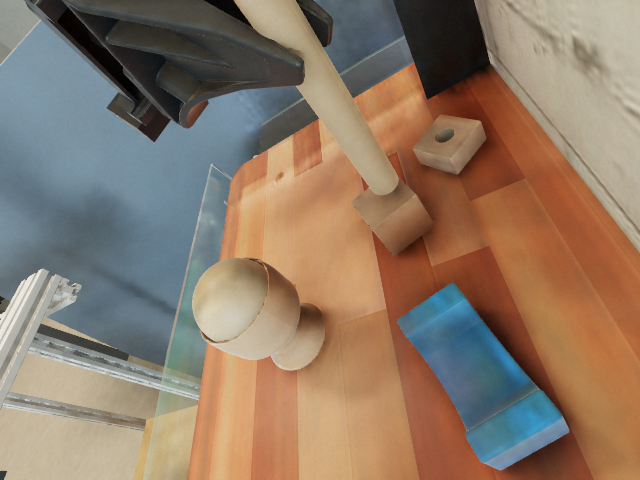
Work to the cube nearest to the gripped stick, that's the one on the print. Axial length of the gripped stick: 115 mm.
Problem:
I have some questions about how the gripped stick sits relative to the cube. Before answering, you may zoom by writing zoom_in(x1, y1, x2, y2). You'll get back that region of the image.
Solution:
zoom_in(290, 90, 490, 290)
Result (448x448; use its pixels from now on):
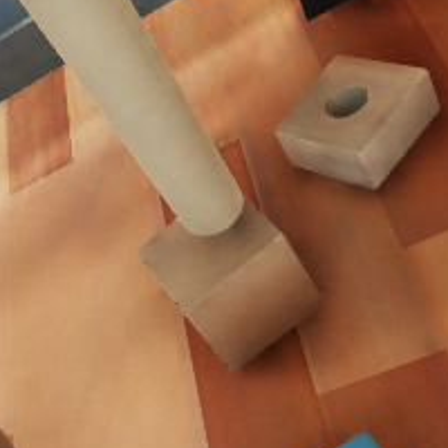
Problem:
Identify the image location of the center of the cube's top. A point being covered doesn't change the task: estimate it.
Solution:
[204, 242]
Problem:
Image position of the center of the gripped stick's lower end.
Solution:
[211, 208]
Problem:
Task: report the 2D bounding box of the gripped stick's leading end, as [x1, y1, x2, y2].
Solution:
[181, 180, 243, 236]
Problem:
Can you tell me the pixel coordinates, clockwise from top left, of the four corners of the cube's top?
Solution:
[134, 250], [224, 177], [284, 233], [183, 313]
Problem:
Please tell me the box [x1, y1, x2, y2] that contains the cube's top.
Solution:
[134, 177, 284, 313]
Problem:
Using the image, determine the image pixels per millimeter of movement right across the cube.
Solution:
4.2
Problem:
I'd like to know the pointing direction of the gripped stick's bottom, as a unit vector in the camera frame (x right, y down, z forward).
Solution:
[0.47, 0.40, 0.79]
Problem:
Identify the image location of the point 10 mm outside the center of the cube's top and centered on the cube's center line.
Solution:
[187, 218]
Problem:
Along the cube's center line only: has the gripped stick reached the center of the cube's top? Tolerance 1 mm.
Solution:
no
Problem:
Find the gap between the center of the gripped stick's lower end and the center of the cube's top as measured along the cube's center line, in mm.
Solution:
7.9
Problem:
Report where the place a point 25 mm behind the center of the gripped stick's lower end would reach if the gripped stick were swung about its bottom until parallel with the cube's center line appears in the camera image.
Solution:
[163, 137]
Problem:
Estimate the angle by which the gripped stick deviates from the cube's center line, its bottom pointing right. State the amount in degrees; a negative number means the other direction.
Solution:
-1.3
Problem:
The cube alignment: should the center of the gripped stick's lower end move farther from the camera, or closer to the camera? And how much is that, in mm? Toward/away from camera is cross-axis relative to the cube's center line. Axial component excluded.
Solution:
0.1 mm closer
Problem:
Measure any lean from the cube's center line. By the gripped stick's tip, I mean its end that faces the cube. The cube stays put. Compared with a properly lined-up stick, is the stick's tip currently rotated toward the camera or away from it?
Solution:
The tip is rotated 9.7° away from the camera.
